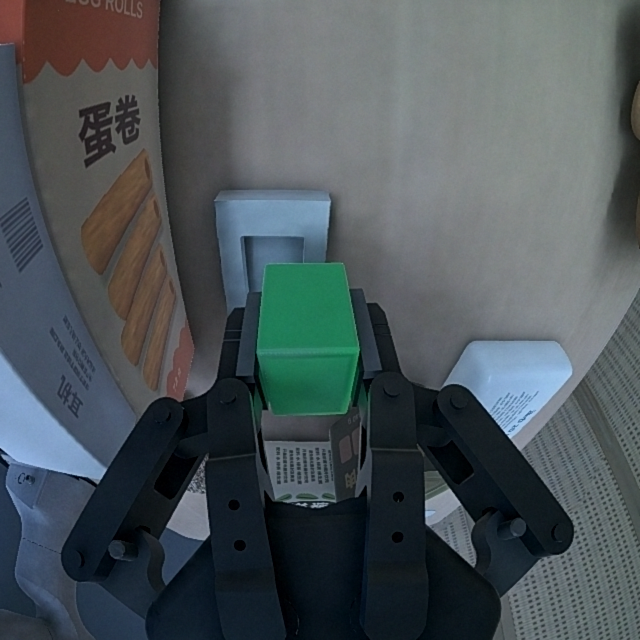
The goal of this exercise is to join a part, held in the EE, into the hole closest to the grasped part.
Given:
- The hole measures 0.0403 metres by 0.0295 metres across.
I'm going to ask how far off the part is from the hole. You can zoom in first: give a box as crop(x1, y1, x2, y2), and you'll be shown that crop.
crop(110, 150, 440, 480)
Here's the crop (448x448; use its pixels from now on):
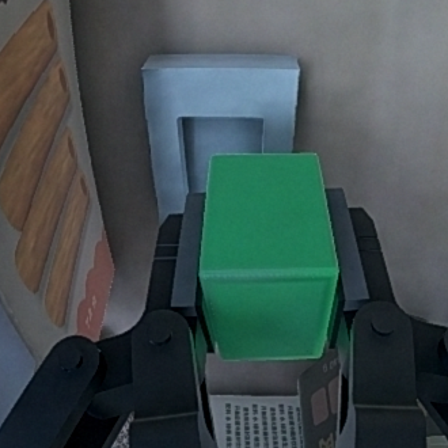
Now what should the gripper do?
Tilt the part's tail end 6 degrees towards the camera, pivoting on its leading end. Roll it 3 degrees clockwise, as seen from its tail end. Shift the part 14.1 mm left and 7.5 mm away from the camera. Then slide it straight in.
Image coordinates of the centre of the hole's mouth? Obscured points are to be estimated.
(221, 167)
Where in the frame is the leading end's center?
(264, 205)
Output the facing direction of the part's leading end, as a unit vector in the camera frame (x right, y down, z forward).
[-0.06, -0.73, 0.68]
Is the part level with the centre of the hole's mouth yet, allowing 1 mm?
No
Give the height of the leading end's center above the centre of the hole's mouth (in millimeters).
31.3
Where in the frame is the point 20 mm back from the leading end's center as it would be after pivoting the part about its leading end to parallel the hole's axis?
(267, 253)
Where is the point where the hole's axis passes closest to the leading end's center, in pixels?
(216, 224)
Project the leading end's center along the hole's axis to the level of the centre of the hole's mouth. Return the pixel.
(261, 149)
